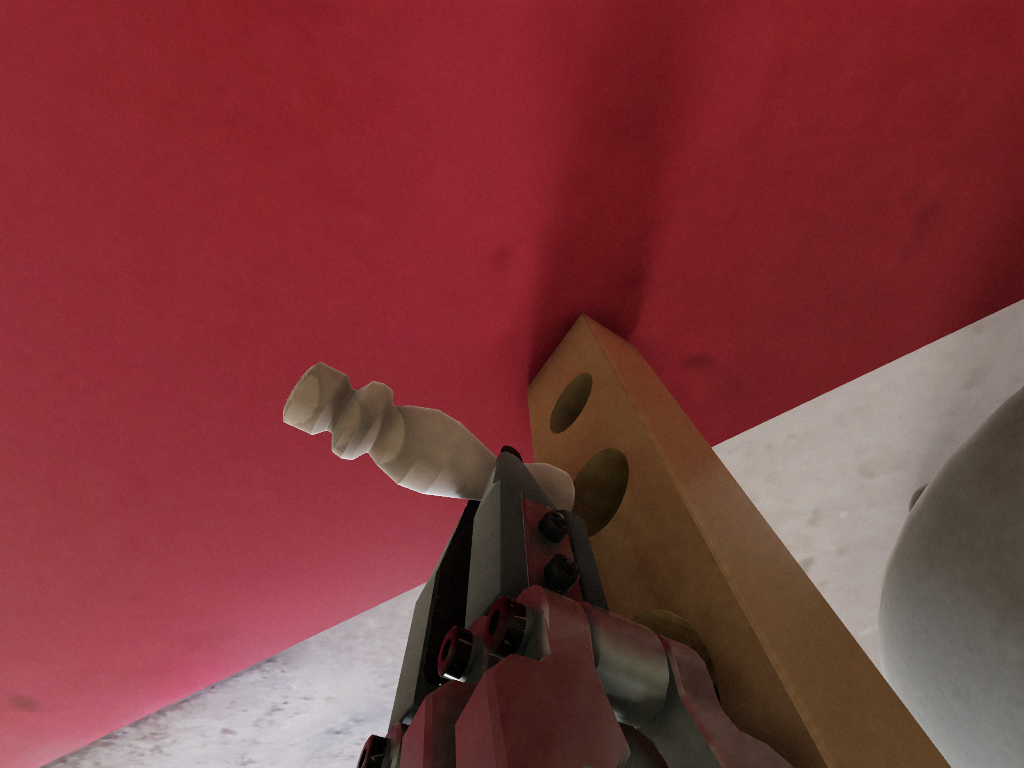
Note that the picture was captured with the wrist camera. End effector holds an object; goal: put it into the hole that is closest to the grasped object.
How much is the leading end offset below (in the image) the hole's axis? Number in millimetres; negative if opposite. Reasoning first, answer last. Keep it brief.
Leading end at (553, 510), hole at (594, 491)
Gap along the axis ≈ 8.5 mm
Pushed straight in, it lands at (577, 521)
Its miss has a component of 35.0 px down in the image
Scale that way ≈ 3.42 px/mm
Offset = 35.0 / 3.42 = 10.2 mm
Answer: 10.2
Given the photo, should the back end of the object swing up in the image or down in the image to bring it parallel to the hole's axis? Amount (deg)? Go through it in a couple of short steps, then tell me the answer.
Leading end at (553, 510)
50 mm back along its center line: (399, 432)
If it were straight, that would be at (397, 436)
The difference has a component of 4.2 px up in the image
At about 3.93 px/mm, that's 4.2 / 3.93 = 1.1 mm
Its back end leans asin(1.1 / 50) = 1° that way, so its leading end points down in the image
Answer: 1° down
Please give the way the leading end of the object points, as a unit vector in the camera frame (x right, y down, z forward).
[0.84, 0.49, 0.25]
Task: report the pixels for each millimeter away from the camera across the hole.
1.8
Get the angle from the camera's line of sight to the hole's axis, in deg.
58
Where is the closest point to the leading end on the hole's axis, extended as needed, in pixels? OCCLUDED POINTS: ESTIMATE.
(571, 479)
